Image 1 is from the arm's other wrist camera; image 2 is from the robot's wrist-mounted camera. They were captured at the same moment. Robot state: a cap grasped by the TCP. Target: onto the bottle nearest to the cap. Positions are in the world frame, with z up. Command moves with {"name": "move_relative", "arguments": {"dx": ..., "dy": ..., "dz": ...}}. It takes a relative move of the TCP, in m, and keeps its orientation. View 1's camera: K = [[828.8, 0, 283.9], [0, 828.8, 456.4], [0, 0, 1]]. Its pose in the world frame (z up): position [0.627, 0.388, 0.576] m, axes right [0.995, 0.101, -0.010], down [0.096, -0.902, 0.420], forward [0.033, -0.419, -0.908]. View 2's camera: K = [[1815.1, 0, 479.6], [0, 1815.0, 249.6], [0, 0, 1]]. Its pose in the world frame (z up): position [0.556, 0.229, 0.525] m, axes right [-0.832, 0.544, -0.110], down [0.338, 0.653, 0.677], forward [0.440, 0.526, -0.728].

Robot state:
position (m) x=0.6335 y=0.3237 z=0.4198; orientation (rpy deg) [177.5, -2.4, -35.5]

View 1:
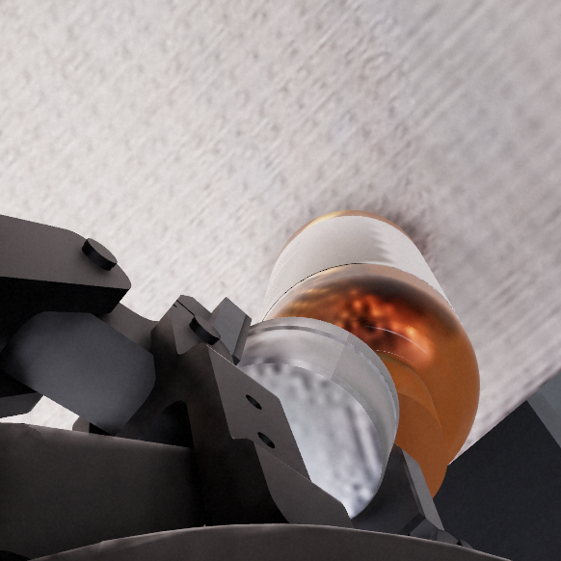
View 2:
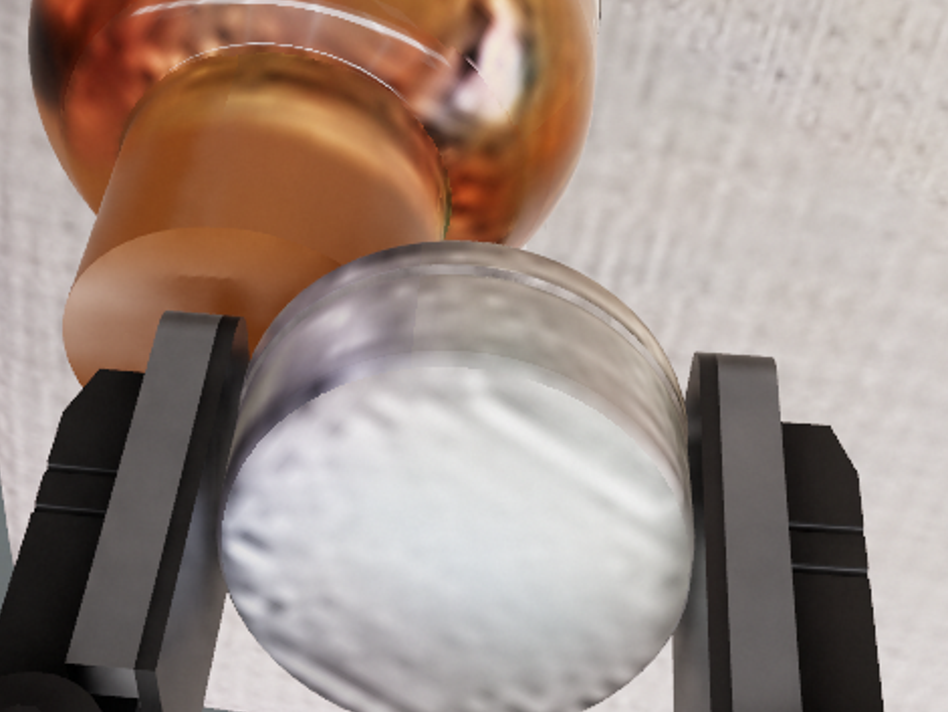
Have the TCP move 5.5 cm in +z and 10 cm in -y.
{"name": "move_relative", "arguments": {"dx": 0.0000, "dy": -0.1000, "dz": 0.0550}}
